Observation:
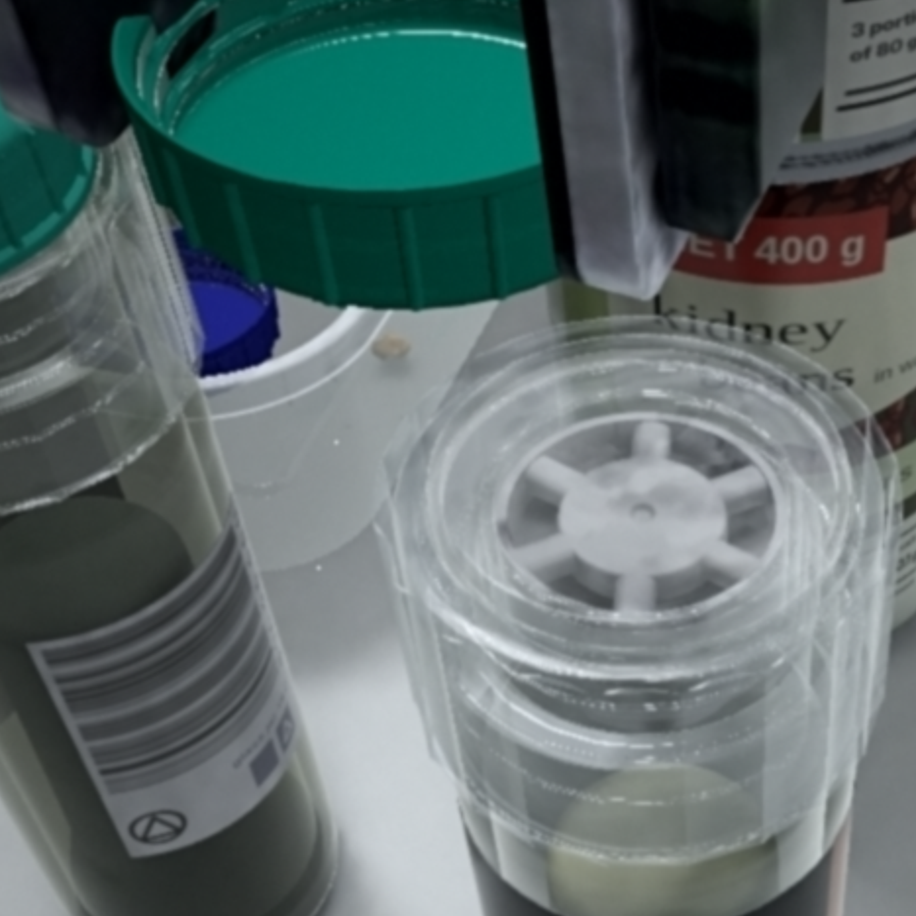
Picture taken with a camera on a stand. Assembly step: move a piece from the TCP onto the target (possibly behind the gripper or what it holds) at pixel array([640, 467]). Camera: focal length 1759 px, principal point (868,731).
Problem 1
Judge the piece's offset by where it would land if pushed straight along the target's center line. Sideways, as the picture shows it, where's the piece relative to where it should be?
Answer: Too far left

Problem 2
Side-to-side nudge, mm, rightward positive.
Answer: 15.4 mm

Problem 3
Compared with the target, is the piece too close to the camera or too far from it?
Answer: Too far

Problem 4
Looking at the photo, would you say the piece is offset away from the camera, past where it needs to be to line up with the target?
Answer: Yes
